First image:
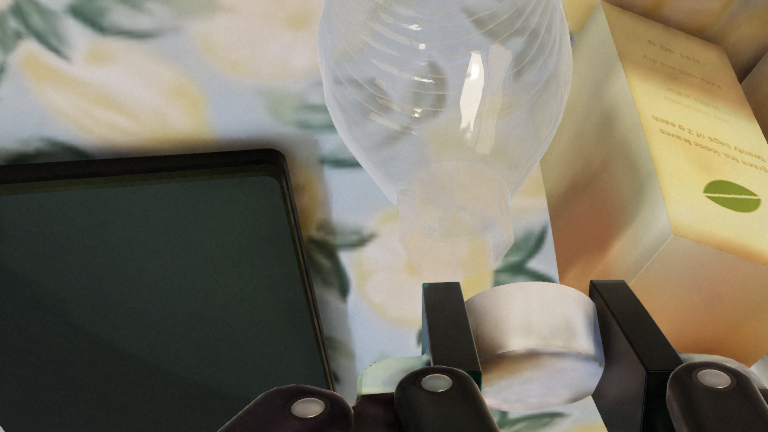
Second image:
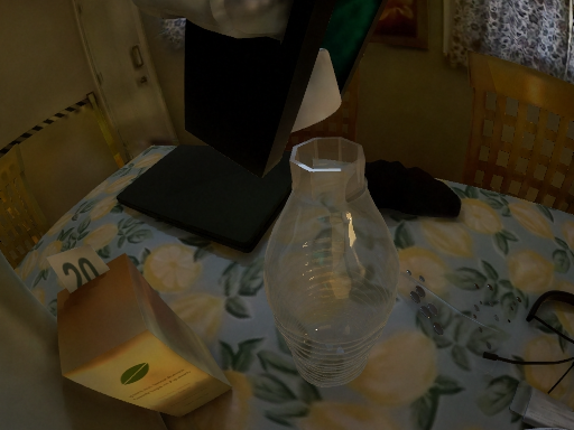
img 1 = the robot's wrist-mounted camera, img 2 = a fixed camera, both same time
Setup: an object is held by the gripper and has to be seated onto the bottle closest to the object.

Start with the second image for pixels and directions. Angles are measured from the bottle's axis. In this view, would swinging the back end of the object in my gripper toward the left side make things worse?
Yes
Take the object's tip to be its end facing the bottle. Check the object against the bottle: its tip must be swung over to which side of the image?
Left
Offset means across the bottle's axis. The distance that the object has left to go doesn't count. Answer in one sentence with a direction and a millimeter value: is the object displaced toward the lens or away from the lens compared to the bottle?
It is displaced 8.6 mm toward the lens.
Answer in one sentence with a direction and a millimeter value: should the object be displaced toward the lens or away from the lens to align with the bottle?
It should be displaced 8.6 mm away from the lens.
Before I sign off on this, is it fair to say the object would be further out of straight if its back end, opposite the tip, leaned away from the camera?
Yes
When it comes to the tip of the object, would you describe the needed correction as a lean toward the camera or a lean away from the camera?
Away
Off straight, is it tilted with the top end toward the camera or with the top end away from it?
Top away
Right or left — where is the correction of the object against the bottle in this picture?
Right
